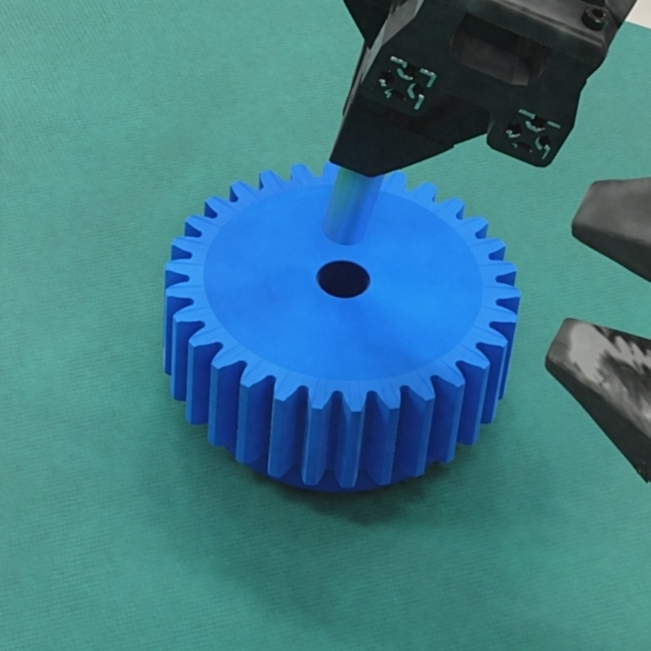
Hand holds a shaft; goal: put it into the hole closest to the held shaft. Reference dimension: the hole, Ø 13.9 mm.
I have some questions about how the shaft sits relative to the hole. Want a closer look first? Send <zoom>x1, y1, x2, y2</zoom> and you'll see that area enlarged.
<zoom>240, 110, 450, 320</zoom>
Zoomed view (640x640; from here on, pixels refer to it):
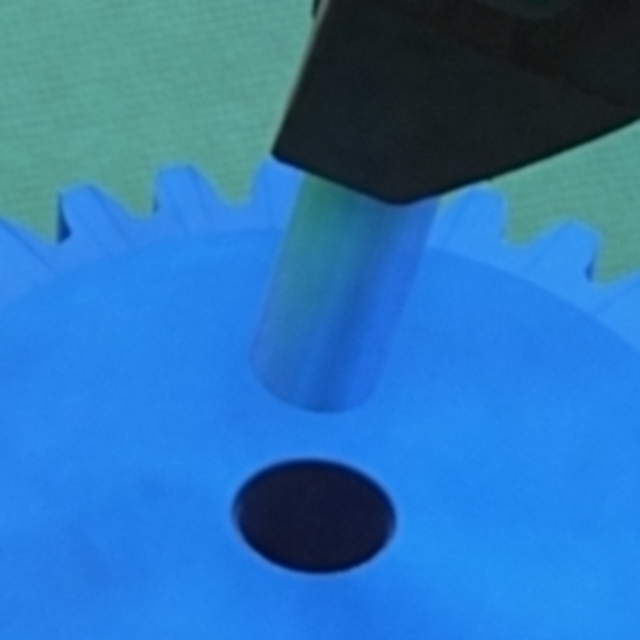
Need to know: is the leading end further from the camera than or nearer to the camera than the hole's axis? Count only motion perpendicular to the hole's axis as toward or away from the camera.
Further
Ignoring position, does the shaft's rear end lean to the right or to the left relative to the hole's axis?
Right
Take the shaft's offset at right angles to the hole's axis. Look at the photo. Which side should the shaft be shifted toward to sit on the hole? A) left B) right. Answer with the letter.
B
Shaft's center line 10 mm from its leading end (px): (339, 287)
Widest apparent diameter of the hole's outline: 155 px
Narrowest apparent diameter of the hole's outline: 108 px
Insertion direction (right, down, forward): [-0.07, 0.70, 0.71]
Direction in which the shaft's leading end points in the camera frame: [-0.22, 0.67, 0.71]
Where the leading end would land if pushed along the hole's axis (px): (301, 486)
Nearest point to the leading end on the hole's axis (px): (326, 395)
